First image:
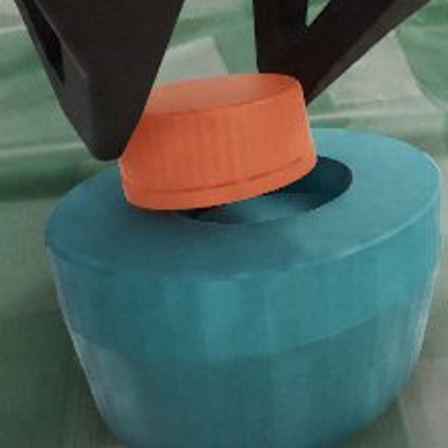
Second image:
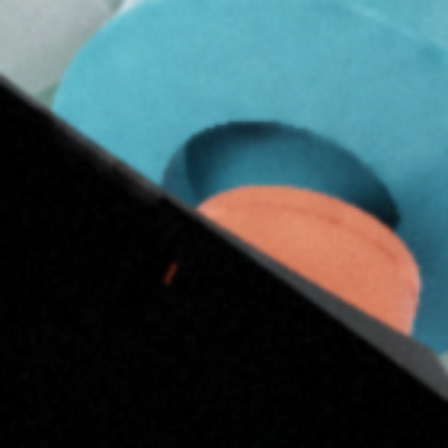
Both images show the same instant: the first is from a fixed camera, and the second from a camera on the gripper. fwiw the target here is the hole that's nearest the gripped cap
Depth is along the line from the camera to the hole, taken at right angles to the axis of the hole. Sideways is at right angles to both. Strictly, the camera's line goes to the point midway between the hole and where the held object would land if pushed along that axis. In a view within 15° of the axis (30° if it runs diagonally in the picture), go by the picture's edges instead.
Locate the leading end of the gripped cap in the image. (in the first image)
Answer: (226, 173)
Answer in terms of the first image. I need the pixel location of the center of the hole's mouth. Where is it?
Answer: (264, 183)
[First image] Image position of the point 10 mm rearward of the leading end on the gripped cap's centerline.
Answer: (215, 124)
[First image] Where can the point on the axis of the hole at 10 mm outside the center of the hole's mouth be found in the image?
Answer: (258, 137)
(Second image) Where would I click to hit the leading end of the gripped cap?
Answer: (299, 272)
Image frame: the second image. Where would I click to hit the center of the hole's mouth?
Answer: (276, 224)
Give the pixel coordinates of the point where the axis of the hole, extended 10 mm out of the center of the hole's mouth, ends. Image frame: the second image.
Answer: (257, 275)
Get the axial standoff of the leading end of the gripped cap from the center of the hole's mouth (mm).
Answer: 4
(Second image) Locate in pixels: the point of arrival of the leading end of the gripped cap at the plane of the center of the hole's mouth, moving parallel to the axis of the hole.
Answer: (304, 255)
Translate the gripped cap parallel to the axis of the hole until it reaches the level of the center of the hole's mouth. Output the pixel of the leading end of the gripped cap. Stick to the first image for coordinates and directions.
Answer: (228, 190)
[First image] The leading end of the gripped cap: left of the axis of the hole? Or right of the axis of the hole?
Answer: left
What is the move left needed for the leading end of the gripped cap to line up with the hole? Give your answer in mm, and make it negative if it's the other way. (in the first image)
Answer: -6
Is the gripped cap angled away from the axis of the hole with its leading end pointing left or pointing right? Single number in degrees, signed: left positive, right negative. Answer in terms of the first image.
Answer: -4
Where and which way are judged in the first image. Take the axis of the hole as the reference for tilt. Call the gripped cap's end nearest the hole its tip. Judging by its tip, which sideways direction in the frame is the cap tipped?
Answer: Right
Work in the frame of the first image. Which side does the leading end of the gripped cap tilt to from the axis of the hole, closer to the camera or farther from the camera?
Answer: closer
